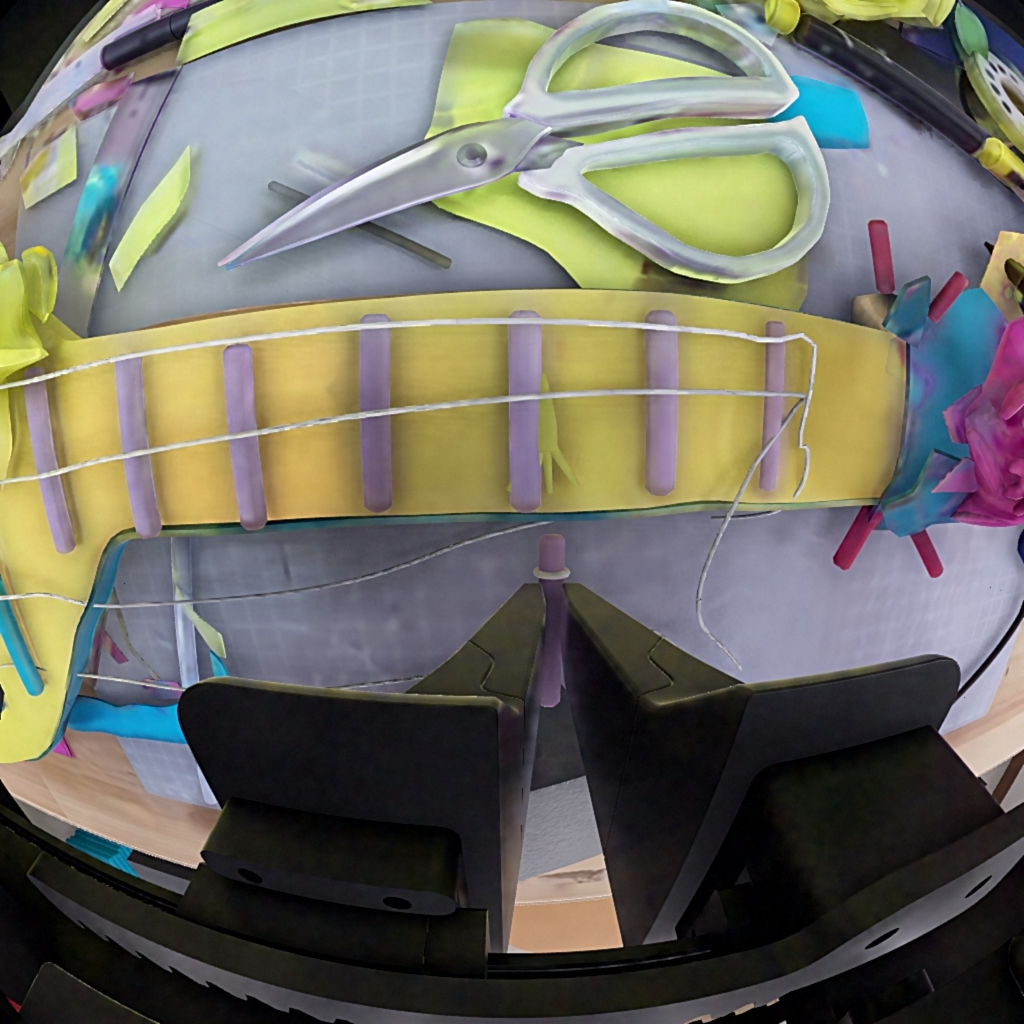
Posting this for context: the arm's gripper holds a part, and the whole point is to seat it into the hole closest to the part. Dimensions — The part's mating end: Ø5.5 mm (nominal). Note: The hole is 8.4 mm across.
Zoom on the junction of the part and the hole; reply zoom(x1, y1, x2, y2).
zoom(420, 560, 690, 830)
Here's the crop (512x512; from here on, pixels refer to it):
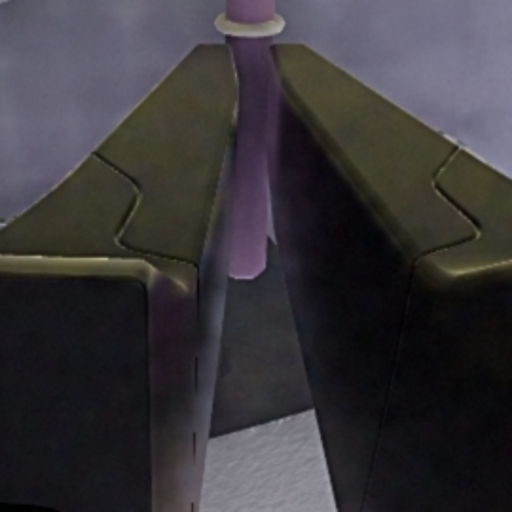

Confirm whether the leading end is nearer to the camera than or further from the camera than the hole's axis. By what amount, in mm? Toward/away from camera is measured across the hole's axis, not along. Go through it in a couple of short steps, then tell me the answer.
Leading end at (242, 271), hole at (204, 360)
Gap along the axis ≈ 17.8 mm
Pushed straight in, it lands at (236, 373)
Its miss has a component of 12.5 px nearer to the camera
Scale that way ≈ 4.88 px/mm
Offset = 12.5 / 4.88 = 2.6 mm
Final answer: nearer, 2.6 mm

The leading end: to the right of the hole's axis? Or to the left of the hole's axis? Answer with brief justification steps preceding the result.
Leading end at (242, 271), hole at (204, 360)
Gap along the axis ≈ 17.8 mm
Pushed straight in, it lands at (236, 373)
Its miss has a component of 32.9 px to the right
Scale that way ≈ 7.44 px/mm
Offset = 32.9 / 7.44 = 4.4 mm
Final answer: right

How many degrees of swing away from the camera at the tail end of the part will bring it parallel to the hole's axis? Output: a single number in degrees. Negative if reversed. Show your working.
If it were straight, the part would be seen about 53° from end-on
It's seen about 61° from end-on
Its tail end leans 61 - 53 = 8° further from the camera, so its leading end points nearer to the camera
Final answer: -8
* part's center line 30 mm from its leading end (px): (249, 39)
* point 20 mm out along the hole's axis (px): (208, 244)
